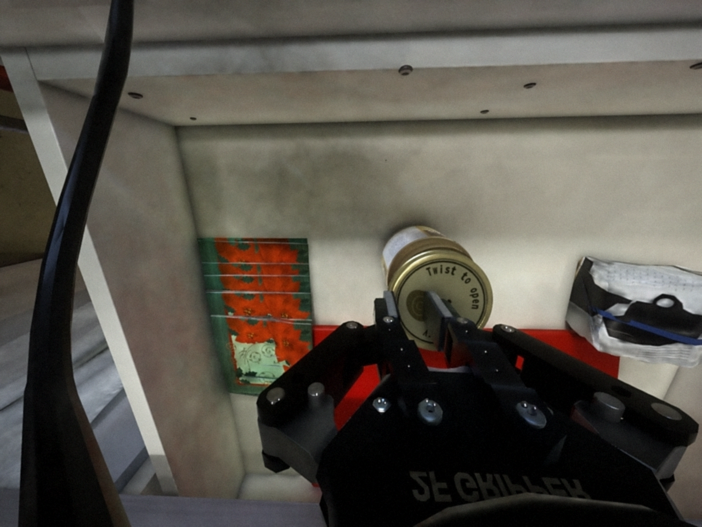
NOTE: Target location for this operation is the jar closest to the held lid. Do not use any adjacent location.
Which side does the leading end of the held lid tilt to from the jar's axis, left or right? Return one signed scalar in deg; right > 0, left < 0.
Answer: -0.5
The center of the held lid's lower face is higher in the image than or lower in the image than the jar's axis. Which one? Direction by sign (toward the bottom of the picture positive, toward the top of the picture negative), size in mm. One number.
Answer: 3.0
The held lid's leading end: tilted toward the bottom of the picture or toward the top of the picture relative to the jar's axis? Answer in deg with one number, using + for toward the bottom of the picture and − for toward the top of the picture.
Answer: 7.9
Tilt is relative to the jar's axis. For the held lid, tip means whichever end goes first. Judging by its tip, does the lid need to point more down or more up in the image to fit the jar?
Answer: up
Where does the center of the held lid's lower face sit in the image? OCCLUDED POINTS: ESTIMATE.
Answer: (436, 299)
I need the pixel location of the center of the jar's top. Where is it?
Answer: (437, 288)
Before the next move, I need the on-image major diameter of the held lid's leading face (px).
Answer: 103
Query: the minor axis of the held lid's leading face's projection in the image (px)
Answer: 96
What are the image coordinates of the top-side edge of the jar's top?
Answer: (441, 246)
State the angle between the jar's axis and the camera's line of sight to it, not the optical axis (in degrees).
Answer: 28.7
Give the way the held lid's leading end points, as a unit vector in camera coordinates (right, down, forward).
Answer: [0.03, -0.17, 0.99]
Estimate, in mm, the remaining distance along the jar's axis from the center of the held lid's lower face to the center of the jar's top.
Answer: 13.5 mm
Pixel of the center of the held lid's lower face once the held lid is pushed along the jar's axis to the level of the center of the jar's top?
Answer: (431, 292)
